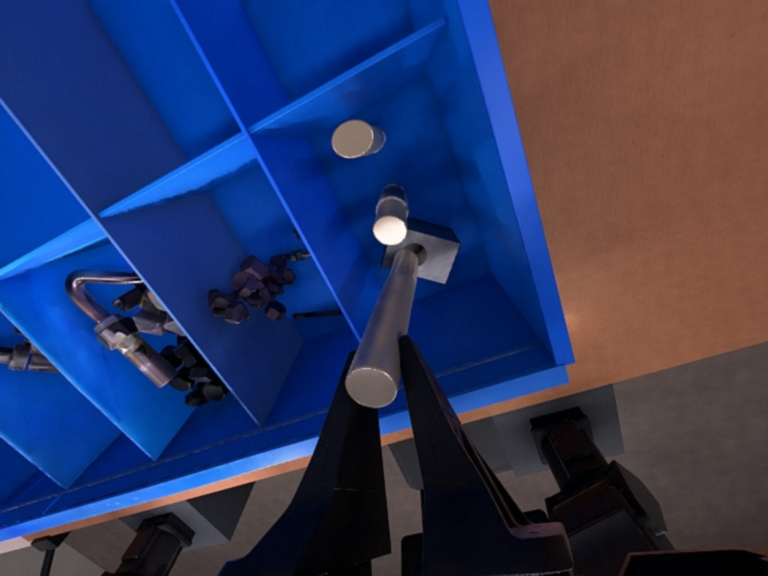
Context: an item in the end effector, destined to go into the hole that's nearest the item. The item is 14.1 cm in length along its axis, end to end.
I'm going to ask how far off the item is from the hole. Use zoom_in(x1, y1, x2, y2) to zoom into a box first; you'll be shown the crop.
zoom_in(360, 210, 460, 310)
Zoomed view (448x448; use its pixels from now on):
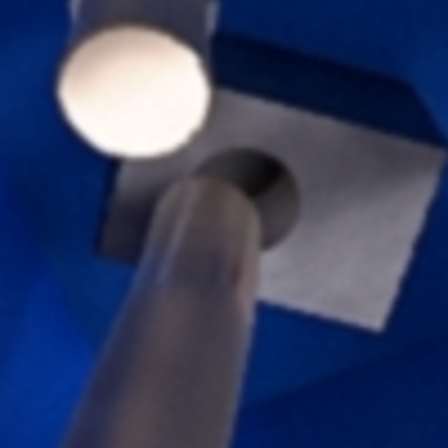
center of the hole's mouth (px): x=243, y=201
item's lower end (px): x=208, y=225
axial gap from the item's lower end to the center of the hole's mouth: 9 mm
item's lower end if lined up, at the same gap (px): x=245, y=218
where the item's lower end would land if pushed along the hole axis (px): x=206, y=208
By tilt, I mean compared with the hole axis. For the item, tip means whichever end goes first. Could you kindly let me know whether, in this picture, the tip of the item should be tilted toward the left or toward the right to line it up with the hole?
The tip should be tilted toward the left.
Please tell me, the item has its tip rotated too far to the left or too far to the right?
Too far to the right.
